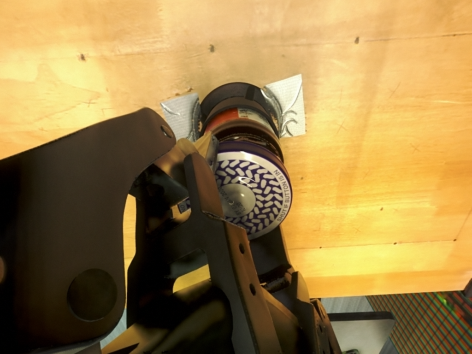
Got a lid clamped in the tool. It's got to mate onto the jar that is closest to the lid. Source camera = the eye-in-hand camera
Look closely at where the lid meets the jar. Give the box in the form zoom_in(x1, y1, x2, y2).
zoom_in(140, 50, 360, 270)
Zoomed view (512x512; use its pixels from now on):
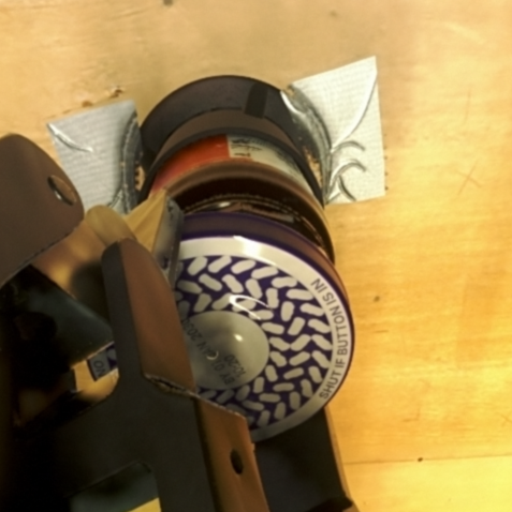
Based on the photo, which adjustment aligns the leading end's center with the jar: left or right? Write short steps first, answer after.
Leading end at [219, 331], jar at [238, 302]
Gap along the axis ≈ 26.1 mm
Pushed straight on, it lands at [217, 284]
Its miss has a component of 19.2 px left
Scale that way ≈ 3.32 px/mm
Offset = 19.2 / 3.32 = 5.8 mm
Final answer: right
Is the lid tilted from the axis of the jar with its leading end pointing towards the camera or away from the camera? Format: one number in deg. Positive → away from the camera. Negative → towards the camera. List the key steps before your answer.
Leading end at [219, 331]
10 mm back along its center line: [219, 356]
If it were straight, that would be at [219, 354]
The difference has a component of 2.2 px away from the camera
At about 3.48 px/mm, that's 2.2 / 3.48 = 0.6 mm
Its rear end leans asin(0.6 / 10) = 3° that way, so its leading end points towards the camera
Final answer: -3
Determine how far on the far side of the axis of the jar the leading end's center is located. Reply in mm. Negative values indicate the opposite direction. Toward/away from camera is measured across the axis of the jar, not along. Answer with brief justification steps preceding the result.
Leading end at [219, 331], jar at [238, 302]
Gap along the axis ≈ 26.1 mm
Pushed straight on, it lands at [217, 284]
Its miss has a component of 19.2 px towards the camera
Scale that way ≈ 2.92 px/mm
Offset = 19.2 / 2.92 = 6.6 mm
Final answer: -6.6
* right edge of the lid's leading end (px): [350, 324]
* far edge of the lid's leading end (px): [226, 423]
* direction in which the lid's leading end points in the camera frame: [0.00, -0.53, 0.85]
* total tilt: 4°
